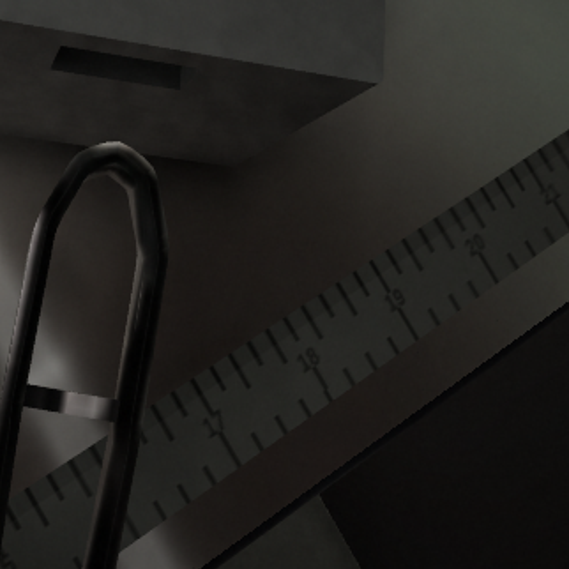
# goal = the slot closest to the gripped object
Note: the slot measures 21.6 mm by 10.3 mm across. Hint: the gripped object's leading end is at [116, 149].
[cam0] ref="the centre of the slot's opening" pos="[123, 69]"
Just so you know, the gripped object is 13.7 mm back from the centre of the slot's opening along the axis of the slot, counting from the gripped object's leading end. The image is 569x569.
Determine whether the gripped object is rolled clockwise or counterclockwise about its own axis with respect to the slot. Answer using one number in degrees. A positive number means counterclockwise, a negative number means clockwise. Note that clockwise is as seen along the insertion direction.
+4.3

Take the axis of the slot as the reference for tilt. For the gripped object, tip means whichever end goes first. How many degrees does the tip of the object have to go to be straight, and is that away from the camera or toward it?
1.7°, toward the camera

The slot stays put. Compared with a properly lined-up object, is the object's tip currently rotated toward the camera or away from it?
The tip is rotated 1.7° away from the camera.

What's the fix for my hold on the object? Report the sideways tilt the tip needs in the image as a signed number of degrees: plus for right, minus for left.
-6.3°

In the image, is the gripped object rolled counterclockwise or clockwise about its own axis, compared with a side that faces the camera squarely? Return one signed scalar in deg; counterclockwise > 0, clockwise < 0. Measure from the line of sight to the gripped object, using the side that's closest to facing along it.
-6.4

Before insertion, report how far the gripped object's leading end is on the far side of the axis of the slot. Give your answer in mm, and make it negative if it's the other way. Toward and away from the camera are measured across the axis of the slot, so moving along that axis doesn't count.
-3

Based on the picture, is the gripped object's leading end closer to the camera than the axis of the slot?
Yes
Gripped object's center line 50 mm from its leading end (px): [45, 499]
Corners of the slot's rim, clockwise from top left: [60, 45], [201, 68], [179, 90], [49, 69]
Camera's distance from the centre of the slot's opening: 12.5 cm
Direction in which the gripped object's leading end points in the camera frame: [0.20, -0.96, 0.21]
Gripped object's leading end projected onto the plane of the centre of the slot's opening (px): [123, 62]
